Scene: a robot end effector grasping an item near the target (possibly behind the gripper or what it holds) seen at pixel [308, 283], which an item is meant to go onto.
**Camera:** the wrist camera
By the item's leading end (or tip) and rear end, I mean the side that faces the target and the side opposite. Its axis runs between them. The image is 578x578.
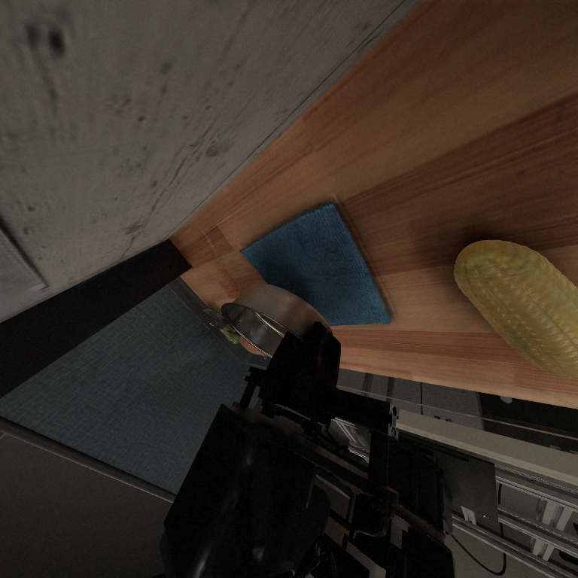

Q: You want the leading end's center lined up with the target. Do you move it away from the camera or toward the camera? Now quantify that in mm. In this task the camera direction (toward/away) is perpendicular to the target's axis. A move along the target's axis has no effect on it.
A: 22.4 mm toward

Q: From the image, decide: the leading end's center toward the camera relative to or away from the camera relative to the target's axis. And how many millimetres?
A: 22.4 mm away

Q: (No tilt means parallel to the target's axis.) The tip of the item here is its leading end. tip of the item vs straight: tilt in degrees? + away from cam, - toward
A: -8°

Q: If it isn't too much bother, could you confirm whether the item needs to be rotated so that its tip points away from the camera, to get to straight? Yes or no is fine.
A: Yes
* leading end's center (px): x=287, y=317
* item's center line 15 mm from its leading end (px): x=279, y=330
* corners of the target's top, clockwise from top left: x=239, y=250, x=329, y=194, x=393, y=324, x=298, y=328
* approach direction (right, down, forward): [0.46, -0.62, 0.64]
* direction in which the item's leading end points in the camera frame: [0.49, -0.70, 0.52]
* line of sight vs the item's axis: 66°
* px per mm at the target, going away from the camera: 0.8
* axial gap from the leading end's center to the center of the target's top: 28.5 mm
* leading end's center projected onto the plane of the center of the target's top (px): x=300, y=297
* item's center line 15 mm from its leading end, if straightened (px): x=279, y=329
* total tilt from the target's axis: 8°
